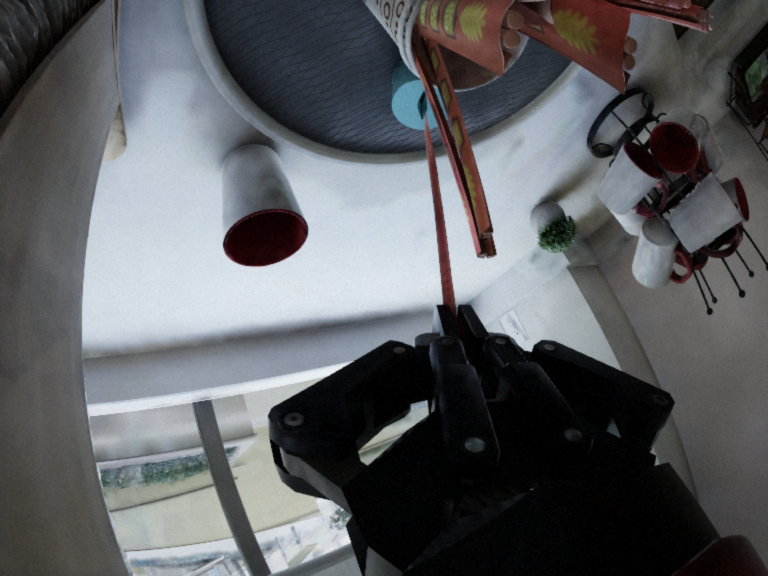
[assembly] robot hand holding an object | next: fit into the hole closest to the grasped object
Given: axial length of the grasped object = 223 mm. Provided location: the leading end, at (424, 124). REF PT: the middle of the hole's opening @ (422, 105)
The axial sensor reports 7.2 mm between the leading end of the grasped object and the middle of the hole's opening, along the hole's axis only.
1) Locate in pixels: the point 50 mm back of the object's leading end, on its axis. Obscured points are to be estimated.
(429, 154)
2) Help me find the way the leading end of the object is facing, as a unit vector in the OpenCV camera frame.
[0.01, -0.84, 0.55]
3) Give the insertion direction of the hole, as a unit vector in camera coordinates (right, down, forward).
[0.05, -0.87, 0.49]
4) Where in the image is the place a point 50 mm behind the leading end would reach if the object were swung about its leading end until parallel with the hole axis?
(427, 157)
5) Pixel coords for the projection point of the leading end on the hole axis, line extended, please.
(422, 109)
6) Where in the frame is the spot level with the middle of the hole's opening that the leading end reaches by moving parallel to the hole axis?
(424, 119)
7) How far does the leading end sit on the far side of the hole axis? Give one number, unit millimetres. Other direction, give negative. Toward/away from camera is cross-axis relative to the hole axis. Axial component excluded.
15.6
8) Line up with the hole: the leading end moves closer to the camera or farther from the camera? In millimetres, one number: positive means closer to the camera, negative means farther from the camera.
15.6
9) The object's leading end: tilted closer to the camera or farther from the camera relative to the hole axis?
Farther
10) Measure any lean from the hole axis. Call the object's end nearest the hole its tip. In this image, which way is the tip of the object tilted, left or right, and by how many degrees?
Left, 3 degrees
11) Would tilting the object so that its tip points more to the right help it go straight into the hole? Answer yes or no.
yes
